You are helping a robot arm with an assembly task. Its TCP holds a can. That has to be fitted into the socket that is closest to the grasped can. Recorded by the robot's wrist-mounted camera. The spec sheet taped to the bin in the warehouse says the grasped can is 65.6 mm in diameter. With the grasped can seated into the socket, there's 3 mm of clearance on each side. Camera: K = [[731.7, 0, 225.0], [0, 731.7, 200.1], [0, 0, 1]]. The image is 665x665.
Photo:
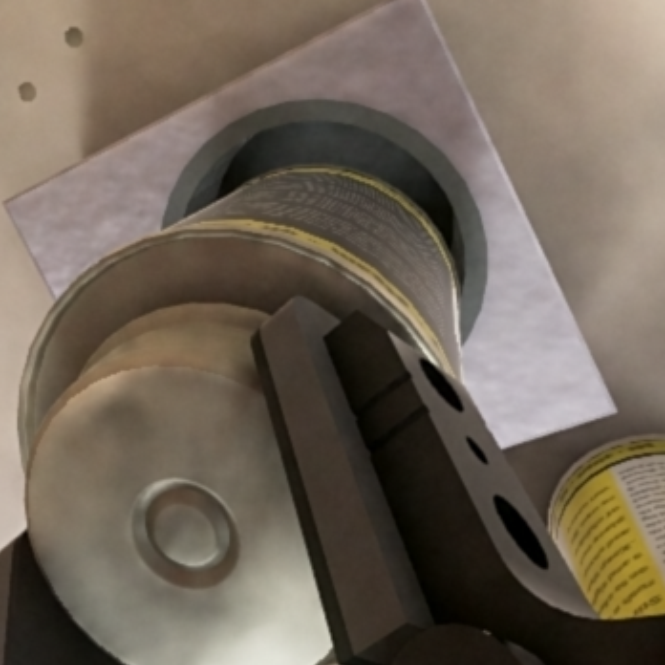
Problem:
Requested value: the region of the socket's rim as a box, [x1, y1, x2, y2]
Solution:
[179, 121, 464, 395]

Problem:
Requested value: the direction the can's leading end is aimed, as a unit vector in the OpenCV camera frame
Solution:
[0.28, -0.15, 0.95]

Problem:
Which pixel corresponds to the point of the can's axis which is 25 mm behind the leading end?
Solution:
(298, 332)

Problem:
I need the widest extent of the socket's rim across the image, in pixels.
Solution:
290 px

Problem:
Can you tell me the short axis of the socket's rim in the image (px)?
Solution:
272 px

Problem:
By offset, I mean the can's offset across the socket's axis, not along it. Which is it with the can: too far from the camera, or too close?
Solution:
Too far from the camera, 5.5 mm.

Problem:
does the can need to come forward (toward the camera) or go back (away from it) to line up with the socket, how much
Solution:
forward, 5.5 mm

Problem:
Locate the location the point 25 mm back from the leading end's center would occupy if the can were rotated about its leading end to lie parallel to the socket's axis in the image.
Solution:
(304, 338)

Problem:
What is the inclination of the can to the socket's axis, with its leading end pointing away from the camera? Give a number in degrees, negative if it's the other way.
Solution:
+2.0

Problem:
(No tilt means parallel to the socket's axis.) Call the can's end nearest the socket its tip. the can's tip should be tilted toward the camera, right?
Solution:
yes

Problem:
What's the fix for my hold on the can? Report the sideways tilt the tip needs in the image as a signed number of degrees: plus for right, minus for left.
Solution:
-3.8°

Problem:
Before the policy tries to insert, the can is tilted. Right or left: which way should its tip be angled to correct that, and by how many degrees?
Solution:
Left, 3.8 degrees

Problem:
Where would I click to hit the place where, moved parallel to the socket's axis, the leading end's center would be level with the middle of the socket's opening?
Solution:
(321, 287)

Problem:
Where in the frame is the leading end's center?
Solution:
(317, 298)

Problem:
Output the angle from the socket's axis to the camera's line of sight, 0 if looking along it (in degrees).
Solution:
18.0°

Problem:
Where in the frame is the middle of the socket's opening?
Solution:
(315, 263)
